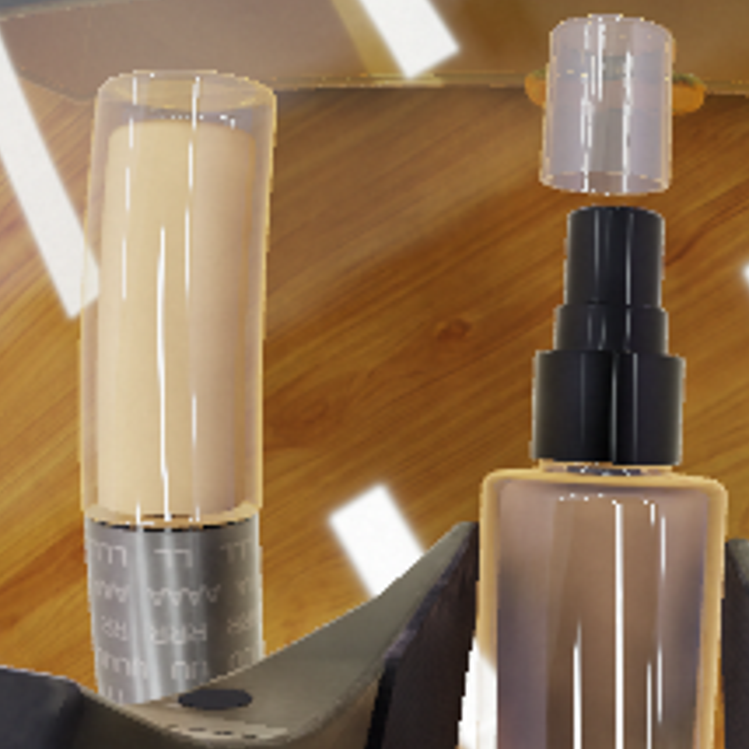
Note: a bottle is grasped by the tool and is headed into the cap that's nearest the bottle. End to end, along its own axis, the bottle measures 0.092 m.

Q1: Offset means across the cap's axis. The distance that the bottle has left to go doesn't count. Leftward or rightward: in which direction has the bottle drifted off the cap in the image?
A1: Rightward
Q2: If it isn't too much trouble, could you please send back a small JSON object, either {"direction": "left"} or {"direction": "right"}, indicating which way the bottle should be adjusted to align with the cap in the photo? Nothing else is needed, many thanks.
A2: {"direction": "left"}
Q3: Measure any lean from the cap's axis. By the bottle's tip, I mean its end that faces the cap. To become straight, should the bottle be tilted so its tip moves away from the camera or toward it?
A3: It should be tilted so its tip moves toward the camera.
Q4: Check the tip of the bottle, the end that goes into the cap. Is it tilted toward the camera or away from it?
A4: Away from it
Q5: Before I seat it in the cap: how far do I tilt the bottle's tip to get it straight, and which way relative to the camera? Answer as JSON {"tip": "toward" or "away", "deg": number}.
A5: {"tip": "toward", "deg": 4}
